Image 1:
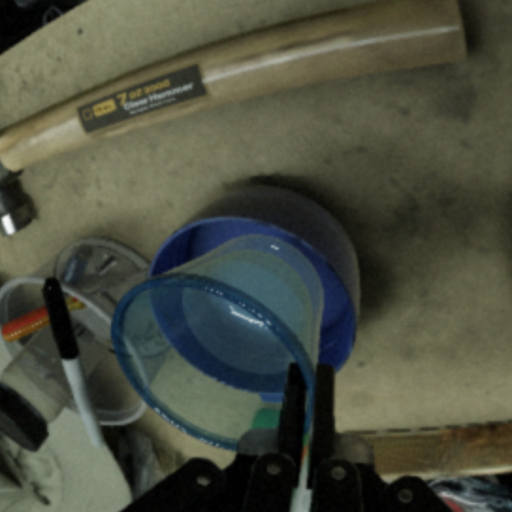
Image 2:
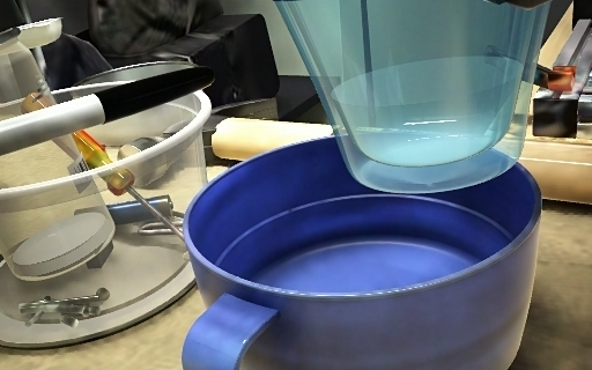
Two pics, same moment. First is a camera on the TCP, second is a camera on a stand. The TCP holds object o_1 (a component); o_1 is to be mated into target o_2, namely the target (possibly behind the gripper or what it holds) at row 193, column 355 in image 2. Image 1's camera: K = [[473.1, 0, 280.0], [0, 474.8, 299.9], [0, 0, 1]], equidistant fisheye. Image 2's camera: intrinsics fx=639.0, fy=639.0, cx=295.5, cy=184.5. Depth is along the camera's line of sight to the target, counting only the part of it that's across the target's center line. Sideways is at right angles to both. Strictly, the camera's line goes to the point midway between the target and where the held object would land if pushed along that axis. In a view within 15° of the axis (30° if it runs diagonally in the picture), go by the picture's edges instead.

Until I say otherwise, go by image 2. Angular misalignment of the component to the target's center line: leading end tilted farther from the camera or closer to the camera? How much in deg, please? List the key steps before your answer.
If it were straight, the component would be seen about 66° from end-on
It's seen about 70° from end-on
Its tail end leans 70 - 66 = 4° farther from the camera, so its leading end points closer to the camera
Final answer: 4° closer
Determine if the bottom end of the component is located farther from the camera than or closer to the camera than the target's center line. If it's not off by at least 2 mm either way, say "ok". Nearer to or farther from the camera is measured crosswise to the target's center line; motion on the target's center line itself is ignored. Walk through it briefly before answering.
Image 2: leading end at [433, 163], target at [355, 193]
Image 1: leading end at [267, 285], target at [246, 317]
Let g be the gap along the axis, d the offset away from image 2's camera, and s the offset to the right in image 2
s ≈ 24.3 mm
In image 2 it looks 7.0 mm out along the axis: 0.9 g + 0.44 d - 0.03 s = 7.0
In image 1 it looks 2.1 mm across the axis (right is positive): -0.89 d + 0.45 s = 2.1
Solving: g = 3.7 mm, d = 9.9 mm
Final answer: farther
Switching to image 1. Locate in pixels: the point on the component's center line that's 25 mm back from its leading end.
[245, 318]
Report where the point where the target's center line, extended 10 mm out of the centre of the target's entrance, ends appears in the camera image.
[239, 330]
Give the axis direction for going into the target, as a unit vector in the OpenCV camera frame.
[0.25, -0.57, 0.78]
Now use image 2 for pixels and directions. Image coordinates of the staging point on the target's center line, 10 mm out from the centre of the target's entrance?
[352, 164]
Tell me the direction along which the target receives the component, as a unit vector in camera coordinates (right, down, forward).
[0.13, 0.90, 0.42]
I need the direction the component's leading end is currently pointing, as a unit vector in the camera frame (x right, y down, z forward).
[0.18, 0.92, 0.34]
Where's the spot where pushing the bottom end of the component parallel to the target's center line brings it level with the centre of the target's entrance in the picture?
[433, 174]
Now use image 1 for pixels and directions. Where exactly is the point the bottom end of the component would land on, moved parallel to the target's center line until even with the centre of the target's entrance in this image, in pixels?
[269, 281]
